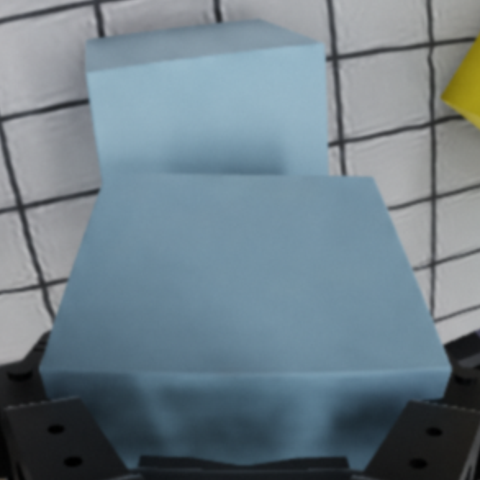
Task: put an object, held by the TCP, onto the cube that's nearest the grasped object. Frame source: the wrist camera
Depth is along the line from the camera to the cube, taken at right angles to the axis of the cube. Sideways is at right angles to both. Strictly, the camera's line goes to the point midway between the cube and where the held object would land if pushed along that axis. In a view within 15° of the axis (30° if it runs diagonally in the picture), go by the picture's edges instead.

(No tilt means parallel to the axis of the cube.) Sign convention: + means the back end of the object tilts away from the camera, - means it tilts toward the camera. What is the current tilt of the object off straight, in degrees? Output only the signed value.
+2
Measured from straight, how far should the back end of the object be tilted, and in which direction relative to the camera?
2°, toward the camera
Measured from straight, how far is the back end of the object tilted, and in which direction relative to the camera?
2°, away from the camera
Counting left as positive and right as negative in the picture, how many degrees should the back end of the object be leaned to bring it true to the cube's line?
-15°
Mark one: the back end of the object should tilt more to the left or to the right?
right
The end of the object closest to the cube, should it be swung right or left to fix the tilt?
It should be swung left.
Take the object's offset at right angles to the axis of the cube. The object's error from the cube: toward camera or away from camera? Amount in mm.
Away from camera, 23 mm.
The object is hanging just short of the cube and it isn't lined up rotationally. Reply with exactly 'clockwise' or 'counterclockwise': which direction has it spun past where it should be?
clockwise
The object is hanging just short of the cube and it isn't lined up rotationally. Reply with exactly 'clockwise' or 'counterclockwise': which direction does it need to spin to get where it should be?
counterclockwise
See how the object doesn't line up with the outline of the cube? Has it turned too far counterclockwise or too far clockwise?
clockwise
